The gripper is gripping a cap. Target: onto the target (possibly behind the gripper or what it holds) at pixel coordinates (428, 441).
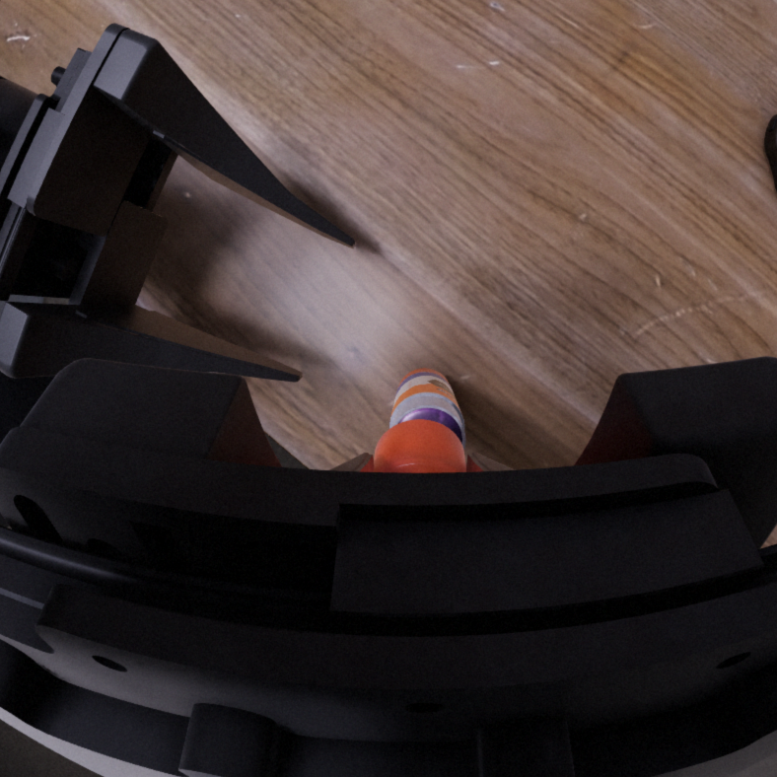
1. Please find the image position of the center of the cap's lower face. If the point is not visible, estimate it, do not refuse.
(419, 458)

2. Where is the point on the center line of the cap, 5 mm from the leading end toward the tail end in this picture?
(419, 466)

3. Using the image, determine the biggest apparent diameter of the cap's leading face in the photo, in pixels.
90 px

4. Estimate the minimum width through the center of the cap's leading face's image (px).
75 px

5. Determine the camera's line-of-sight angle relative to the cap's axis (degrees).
29.2°

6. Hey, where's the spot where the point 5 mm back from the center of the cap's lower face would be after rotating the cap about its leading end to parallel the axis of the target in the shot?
(419, 462)

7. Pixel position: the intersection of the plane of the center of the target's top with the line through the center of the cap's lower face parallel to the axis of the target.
(419, 447)

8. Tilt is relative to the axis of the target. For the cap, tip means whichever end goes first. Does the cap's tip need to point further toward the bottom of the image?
Yes

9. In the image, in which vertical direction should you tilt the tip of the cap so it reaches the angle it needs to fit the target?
Down

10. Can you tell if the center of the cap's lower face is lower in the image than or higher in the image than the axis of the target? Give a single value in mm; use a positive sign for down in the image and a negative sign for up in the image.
+2.1

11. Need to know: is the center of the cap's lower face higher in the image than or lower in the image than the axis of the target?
lower
